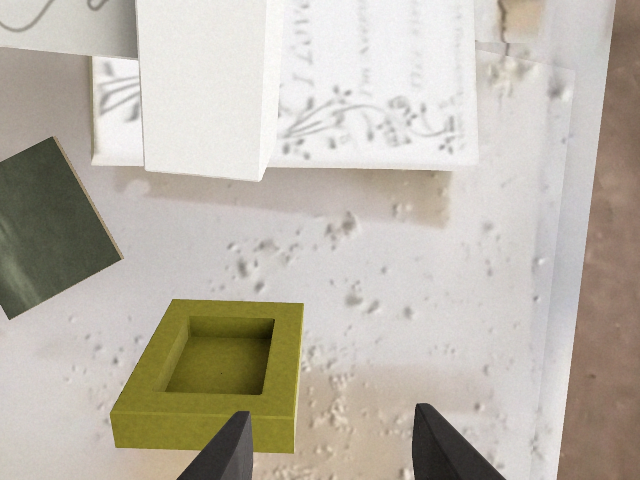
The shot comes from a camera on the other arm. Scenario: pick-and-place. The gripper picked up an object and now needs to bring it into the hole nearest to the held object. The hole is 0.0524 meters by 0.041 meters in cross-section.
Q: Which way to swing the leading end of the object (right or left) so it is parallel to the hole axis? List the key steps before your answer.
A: Leading end at (217, 156)
30 mm back along its center line: (218, 63)
If it were straight, that would be at (212, 62)
The difference has a component of 6.0 px right
At about 3.24 px/mm, that's 6.0 / 3.24 = 1.9 mm
Its tail end leans asin(1.9 / 30) = 4° that way, so its leading end points left
So: Right

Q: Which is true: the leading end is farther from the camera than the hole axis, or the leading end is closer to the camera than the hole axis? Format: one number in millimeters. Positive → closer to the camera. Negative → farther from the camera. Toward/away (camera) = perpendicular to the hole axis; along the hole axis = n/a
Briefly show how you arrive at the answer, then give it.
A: Leading end at (217, 156), hole at (220, 350)
Gap along the axis ≈ 84.3 mm
Pushed straight in, it lands at (228, 360)
Its miss has a component of 10.5 px closer to the camera
Scale that way ≈ 1.46 px/mm
Offset = 10.5 / 1.46 = 7.2 mm
So: 7.2

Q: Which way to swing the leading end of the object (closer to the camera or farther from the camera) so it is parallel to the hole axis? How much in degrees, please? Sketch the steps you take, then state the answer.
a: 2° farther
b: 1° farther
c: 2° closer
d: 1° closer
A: If it were straight, the object would be seen about 76° from end-on
It's seen about 74° from end-on
Its tail end leans 76 - 74 = 2° closer to the camera, so its leading end points farther from the camera
So: c

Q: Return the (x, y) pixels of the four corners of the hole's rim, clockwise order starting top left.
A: (186, 315), (275, 318), (261, 395), (150, 391)

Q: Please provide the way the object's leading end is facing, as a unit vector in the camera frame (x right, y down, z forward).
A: [-0.10, 0.90, 0.42]

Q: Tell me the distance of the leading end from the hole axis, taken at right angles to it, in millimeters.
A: 7.8
